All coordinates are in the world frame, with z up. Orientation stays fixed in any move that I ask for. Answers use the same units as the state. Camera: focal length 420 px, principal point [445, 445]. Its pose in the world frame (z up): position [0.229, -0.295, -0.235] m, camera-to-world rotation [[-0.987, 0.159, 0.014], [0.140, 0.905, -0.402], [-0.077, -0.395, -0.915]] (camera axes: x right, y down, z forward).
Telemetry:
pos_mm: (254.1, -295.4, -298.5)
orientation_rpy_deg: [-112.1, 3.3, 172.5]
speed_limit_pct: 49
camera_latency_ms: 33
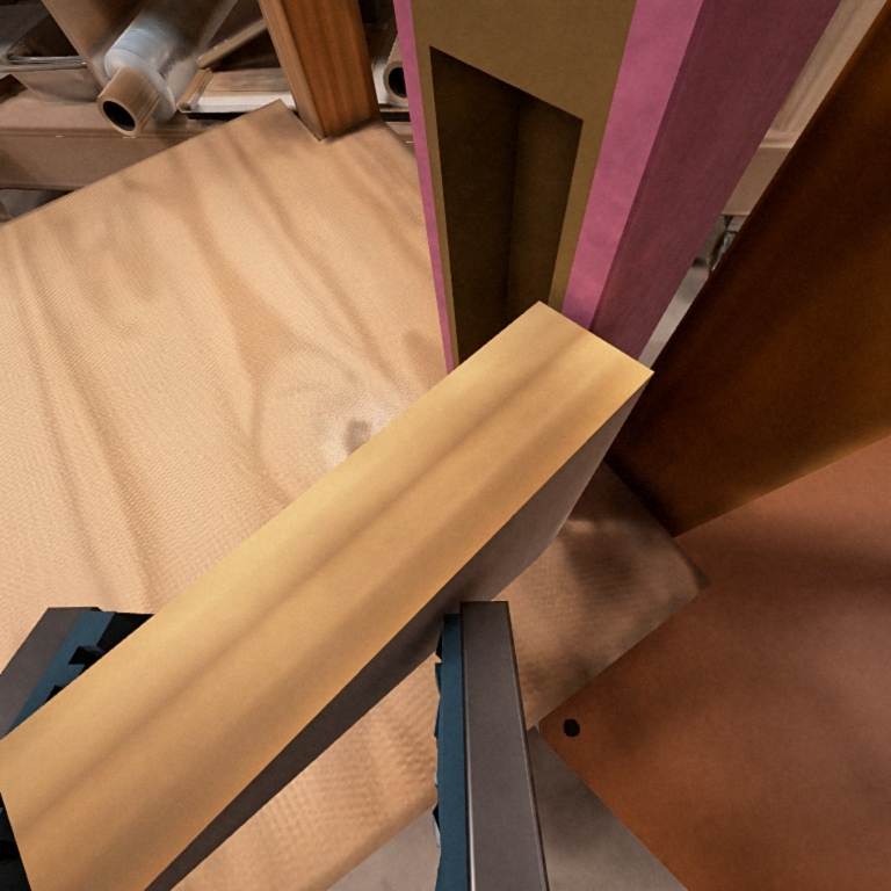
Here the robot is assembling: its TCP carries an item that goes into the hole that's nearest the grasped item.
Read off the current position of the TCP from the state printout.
(254.1, -295.4, -298.5)
